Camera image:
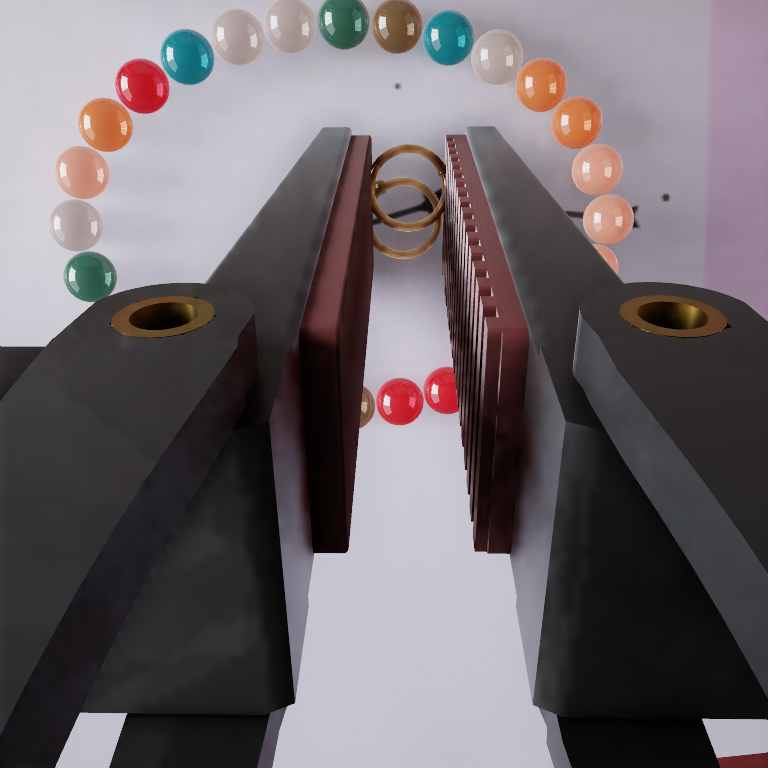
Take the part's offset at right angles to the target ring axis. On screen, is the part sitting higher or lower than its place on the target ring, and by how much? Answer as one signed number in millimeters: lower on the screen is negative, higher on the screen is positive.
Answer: +4.2 mm
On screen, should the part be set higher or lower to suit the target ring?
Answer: lower
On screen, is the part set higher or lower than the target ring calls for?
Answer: higher
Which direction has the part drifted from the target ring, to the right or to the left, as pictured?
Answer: It has drifted to the right.
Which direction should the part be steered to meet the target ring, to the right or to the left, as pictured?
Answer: It should be steered to the left.
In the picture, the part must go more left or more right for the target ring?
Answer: More left
